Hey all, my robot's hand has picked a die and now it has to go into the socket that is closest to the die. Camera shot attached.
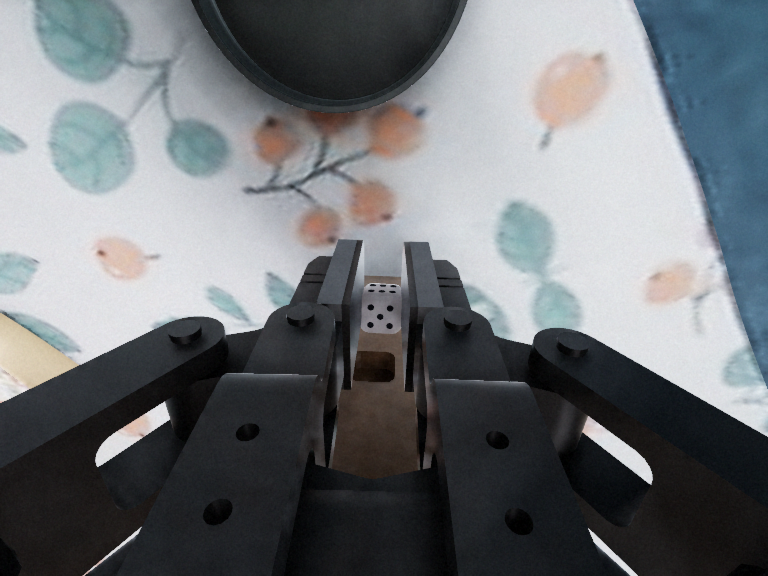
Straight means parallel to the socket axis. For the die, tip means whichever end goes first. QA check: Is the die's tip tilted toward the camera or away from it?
The tip is tilted 9° toward the camera.
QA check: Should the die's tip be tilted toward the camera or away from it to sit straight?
The tip should be tilted 9° away from the camera.
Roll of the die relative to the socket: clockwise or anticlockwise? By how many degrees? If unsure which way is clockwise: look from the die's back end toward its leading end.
Clockwise, 3°
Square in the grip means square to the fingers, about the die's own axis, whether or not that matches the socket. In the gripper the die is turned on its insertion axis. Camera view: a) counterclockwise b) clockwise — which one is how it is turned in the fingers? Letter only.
b
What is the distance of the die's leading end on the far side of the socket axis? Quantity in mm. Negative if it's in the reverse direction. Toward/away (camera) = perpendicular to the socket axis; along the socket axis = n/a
0
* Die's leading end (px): (381,327)
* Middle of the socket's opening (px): (372,365)
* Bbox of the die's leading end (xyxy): [359, 317, 401, 337]
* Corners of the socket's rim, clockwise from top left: (351,350), (395,352), (394,382), (346,380)
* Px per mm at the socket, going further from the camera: 2.1
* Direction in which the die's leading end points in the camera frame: [-0.03, 0.93, 0.36]
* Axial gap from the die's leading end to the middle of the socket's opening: 15 mm
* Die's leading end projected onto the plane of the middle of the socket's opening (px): (380,365)
